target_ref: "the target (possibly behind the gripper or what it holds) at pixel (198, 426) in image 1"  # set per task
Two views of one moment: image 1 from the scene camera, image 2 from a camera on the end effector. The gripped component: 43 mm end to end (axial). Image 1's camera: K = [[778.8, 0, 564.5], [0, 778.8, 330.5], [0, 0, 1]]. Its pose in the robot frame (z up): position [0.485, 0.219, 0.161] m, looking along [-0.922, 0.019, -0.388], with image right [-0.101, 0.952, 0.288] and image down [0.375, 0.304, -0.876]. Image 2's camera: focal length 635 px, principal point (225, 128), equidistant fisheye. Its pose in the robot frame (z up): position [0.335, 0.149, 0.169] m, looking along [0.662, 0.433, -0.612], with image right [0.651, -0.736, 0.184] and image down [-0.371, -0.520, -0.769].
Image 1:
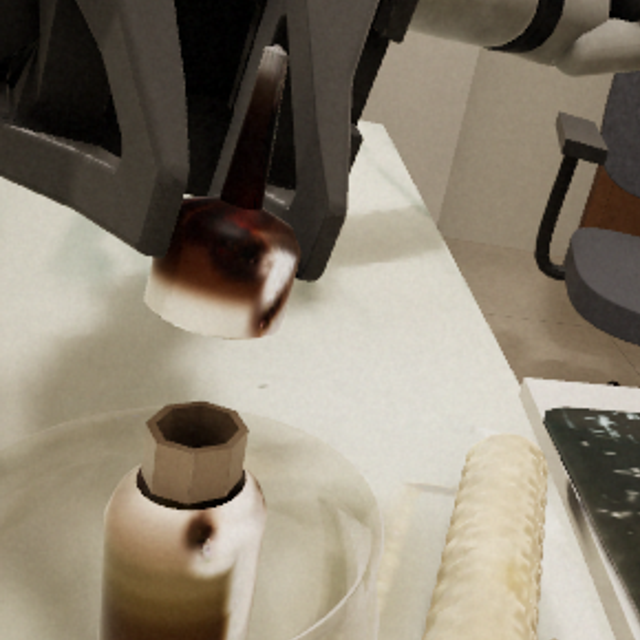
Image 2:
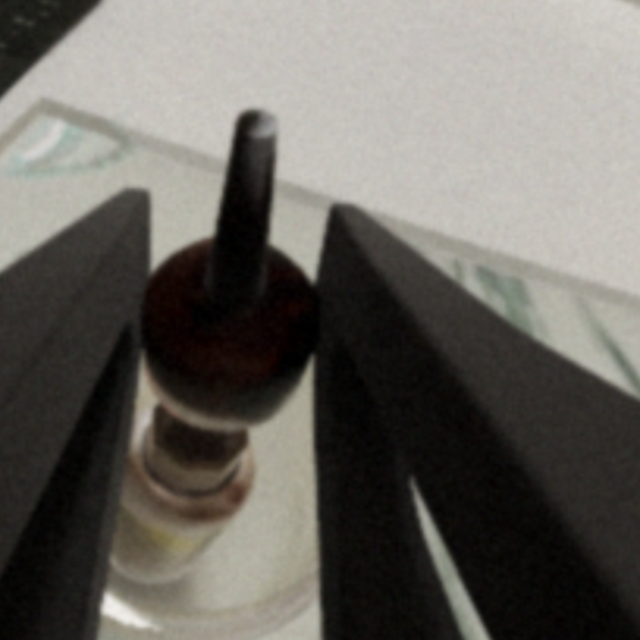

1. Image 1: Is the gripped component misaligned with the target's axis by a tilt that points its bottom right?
No

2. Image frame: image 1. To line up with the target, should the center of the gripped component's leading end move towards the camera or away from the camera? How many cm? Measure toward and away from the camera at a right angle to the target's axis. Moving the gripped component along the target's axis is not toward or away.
0.0 cm

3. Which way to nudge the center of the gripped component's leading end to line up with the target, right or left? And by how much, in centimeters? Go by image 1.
0.0 cm

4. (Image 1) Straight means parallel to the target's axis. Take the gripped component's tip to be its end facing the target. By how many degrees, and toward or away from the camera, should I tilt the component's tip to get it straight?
7 degrees, away from the camera.
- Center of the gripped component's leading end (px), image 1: (214, 317)
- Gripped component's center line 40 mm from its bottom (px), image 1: (273, 67)
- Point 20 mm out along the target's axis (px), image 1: (211, 322)
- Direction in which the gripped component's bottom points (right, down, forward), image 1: [-0.33, 0.91, 0.25]
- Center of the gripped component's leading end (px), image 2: (223, 362)
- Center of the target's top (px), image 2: (201, 426)
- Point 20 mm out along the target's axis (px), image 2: (224, 365)
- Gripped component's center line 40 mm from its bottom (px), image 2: (254, 142)
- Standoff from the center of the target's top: 2.1 cm
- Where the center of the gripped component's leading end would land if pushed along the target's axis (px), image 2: (199, 426)
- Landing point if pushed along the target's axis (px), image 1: (200, 425)
